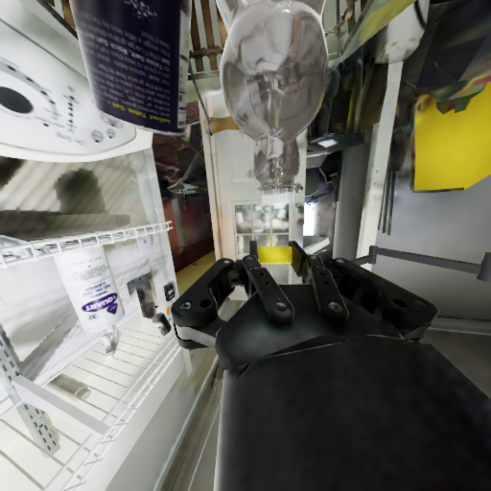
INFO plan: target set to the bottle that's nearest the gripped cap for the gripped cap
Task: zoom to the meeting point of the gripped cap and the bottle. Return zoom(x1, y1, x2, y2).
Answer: zoom(220, 190, 320, 290)
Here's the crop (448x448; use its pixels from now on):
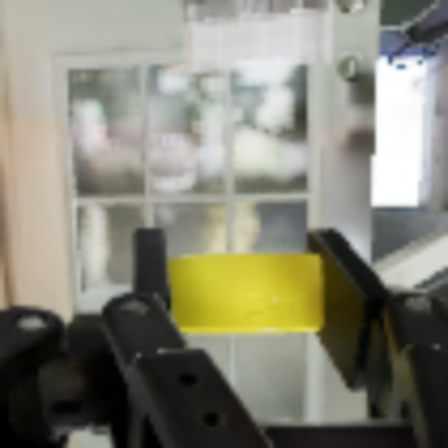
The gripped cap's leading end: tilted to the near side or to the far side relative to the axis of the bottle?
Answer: Far side
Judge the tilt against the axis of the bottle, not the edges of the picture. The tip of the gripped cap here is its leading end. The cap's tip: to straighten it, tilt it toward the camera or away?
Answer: Toward, by 18°.
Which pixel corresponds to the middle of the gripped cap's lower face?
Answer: (242, 257)
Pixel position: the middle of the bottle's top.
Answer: (255, 68)
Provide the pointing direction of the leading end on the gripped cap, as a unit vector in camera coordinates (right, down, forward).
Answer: [-0.02, -1.00, 0.07]
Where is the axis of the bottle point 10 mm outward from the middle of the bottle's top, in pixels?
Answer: (256, 119)
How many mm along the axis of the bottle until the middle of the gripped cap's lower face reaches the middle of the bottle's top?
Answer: 41 mm
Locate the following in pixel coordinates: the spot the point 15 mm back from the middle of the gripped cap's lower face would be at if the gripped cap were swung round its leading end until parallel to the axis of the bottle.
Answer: (243, 320)
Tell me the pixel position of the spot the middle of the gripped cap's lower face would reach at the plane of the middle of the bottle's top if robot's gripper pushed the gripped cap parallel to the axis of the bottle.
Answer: (240, 70)
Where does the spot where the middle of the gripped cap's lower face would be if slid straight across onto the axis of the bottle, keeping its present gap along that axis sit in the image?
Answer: (257, 266)
